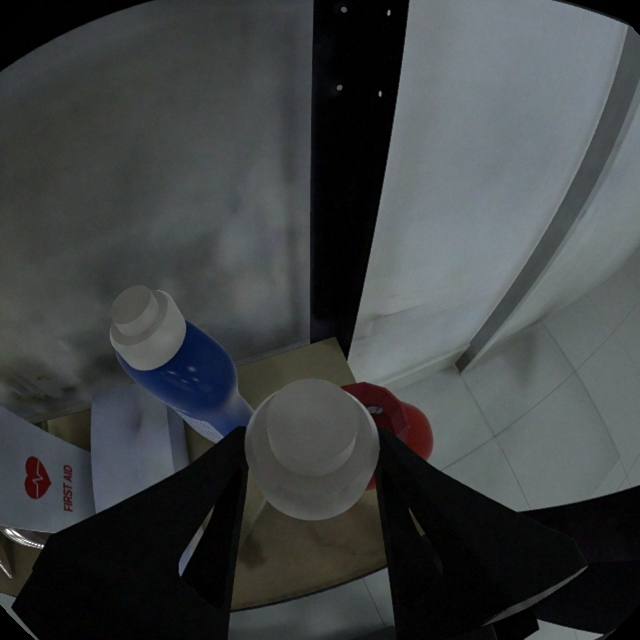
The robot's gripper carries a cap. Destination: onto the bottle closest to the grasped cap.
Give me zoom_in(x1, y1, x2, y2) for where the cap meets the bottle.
zoom_in(170, 310, 460, 600)
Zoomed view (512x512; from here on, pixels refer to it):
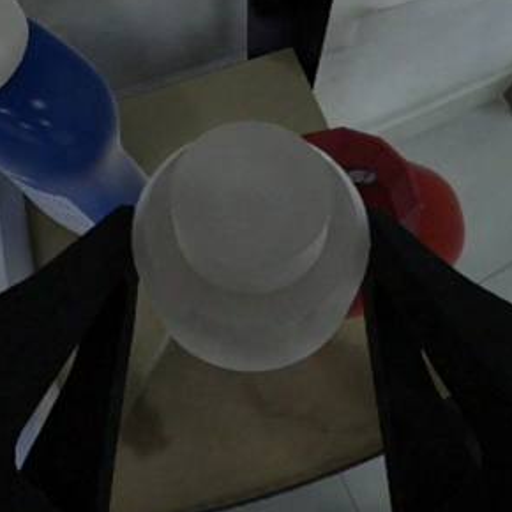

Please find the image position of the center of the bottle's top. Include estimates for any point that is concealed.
[343, 202]

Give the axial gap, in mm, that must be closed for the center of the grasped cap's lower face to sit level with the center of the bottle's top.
10.2 mm

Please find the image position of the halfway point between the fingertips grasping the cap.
[249, 230]

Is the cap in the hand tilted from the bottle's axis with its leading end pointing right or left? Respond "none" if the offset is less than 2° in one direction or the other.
none

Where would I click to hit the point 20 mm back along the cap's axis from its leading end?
[249, 224]

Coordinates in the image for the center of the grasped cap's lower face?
[250, 264]

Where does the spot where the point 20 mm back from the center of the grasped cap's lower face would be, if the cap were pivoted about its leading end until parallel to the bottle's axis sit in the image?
[250, 247]

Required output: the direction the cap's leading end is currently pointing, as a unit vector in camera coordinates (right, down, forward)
[-0.02, 0.75, 0.67]

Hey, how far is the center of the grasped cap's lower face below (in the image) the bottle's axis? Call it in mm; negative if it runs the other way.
16.6

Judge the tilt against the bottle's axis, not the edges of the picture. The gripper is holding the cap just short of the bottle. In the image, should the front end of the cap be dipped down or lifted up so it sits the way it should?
up

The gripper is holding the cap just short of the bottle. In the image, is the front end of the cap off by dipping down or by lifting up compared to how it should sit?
down

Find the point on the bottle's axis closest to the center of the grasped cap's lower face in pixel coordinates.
[350, 190]

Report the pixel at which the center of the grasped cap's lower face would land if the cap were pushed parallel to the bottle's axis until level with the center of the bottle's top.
[250, 270]
